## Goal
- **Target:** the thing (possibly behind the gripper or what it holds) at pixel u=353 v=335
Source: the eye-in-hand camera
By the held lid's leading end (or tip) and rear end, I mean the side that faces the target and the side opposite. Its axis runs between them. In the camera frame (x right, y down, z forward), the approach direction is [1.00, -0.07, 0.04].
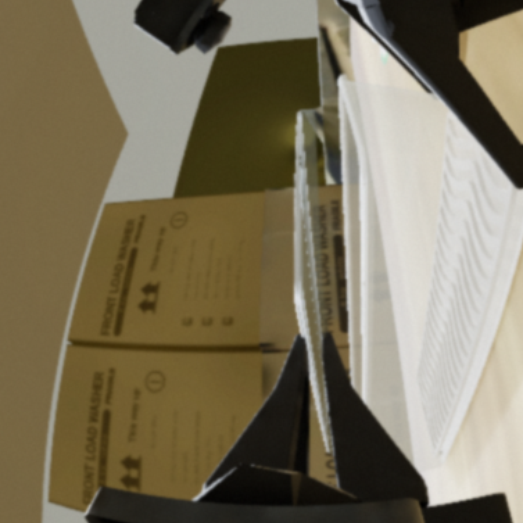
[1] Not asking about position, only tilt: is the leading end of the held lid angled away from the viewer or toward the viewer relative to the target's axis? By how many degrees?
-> 1° away

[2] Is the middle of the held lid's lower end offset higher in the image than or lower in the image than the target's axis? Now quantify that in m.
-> 0.0003 m lower

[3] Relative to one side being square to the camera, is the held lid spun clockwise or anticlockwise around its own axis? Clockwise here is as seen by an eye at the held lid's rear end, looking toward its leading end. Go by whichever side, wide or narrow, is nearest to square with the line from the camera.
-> Anticlockwise

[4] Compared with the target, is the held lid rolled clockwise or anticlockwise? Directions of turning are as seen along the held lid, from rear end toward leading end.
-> Clockwise
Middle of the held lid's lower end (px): (328, 337)
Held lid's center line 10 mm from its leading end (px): (313, 338)
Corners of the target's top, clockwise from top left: (338, 71), (360, 153), (362, 493), (351, 385)
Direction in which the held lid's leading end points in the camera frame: [1.00, -0.05, 0.05]
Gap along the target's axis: 0.0164 m
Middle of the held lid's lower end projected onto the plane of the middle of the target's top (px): (352, 335)
